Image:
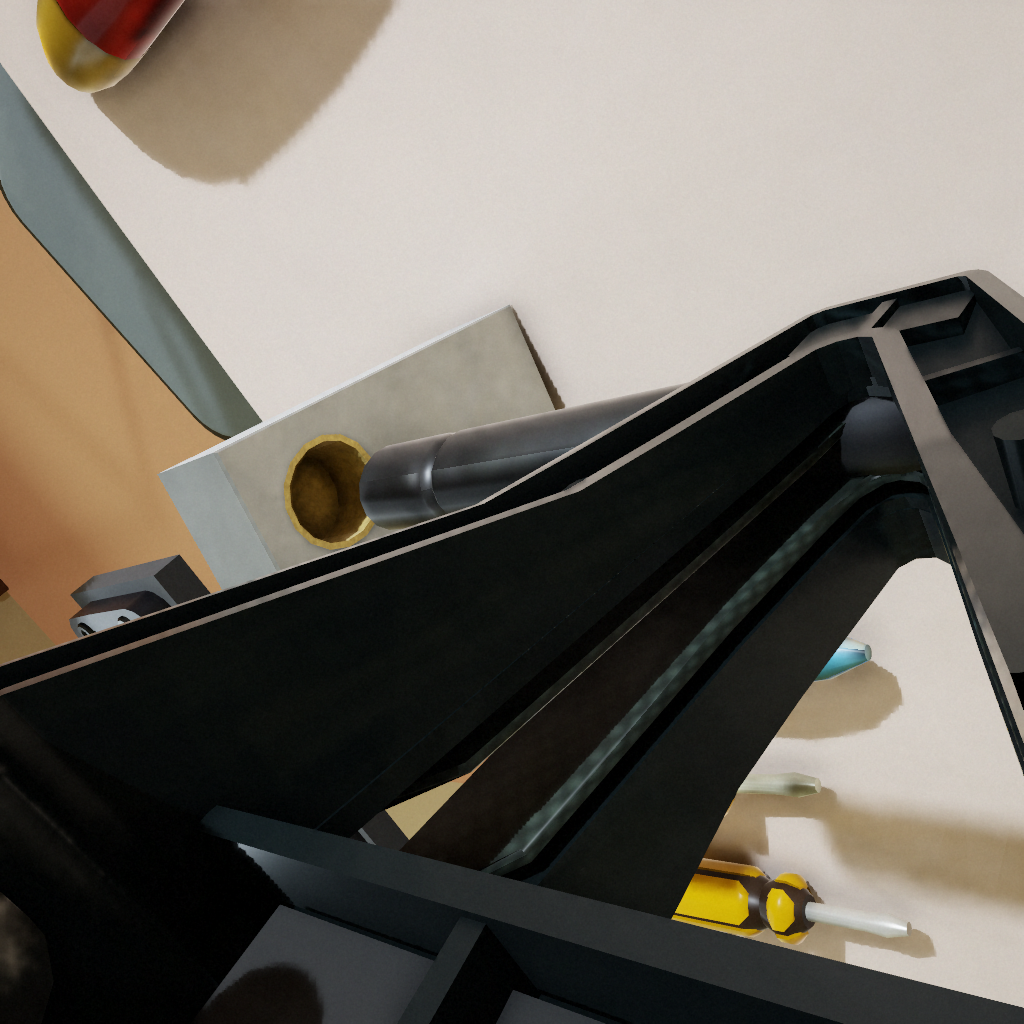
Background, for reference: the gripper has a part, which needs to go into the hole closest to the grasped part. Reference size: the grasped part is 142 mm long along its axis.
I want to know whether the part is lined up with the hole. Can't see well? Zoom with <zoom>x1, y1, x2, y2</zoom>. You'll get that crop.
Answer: <zoom>60, 210, 630, 780</zoom>
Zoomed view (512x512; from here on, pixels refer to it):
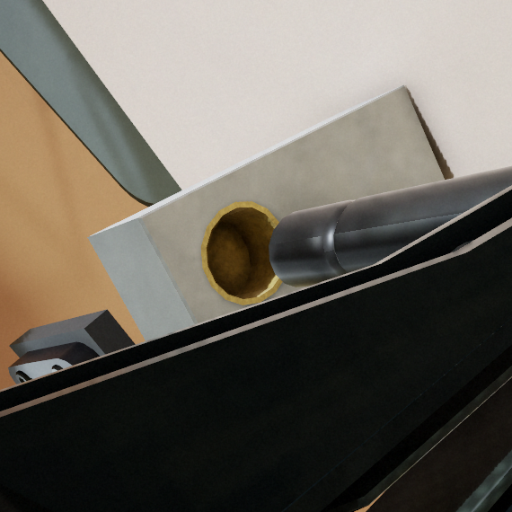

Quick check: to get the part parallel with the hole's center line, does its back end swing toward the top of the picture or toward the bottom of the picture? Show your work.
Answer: Leading end at [295, 250]
20 mm back along its center line: [399, 234]
If it were straight, that would be at [398, 223]
The difference has a component of 10.3 px toward the bottom of the picture
At about 8.32 px/mm, that's 10.3 / 8.32 = 1.2 mm
Its back end leans asin(1.2 / 20) = 3° that way, so its leading end points toward the top of the picture
So: Up

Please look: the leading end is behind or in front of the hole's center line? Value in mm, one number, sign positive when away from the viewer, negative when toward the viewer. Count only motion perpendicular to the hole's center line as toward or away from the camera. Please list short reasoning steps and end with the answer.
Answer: Leading end at [295, 250], hole at [247, 253]
Gap along the axis ≈ 23.0 mm
Pushed straight in, it lands at [205, 273]
Its miss has a component of 45.0 px toward the viewer
Scale that way ≈ 5.24 px/mm
Offset = 45.0 / 5.24 = 8.6 mm
So: -8.6
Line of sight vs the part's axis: 39 deg
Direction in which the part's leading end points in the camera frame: [-0.72, 0.08, 0.69]
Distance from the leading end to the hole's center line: 8.7 mm
